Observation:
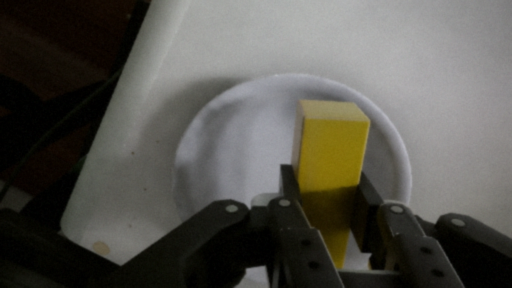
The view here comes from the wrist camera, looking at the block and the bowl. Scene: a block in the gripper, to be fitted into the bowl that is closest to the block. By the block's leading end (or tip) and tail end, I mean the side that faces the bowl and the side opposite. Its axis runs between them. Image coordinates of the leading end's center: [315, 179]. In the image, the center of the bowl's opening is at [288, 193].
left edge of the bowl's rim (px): [180, 199]
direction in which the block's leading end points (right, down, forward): [0.01, -0.37, 0.93]
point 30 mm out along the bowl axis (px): [288, 222]
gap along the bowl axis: 19.9 mm
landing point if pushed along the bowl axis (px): [312, 163]

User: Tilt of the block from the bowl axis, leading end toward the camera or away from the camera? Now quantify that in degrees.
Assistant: toward, 2°

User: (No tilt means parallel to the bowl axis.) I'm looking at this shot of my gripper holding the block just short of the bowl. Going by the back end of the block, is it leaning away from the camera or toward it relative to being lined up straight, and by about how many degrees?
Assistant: Away from the camera, 2°

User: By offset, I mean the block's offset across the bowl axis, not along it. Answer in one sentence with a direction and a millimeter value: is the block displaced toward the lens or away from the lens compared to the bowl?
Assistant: It is displaced 17.8 mm toward the lens.

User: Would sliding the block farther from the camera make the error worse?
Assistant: No

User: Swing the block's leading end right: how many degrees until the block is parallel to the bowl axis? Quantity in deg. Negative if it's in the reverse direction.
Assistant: 4

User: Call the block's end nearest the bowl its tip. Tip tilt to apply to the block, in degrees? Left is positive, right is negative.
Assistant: -4°
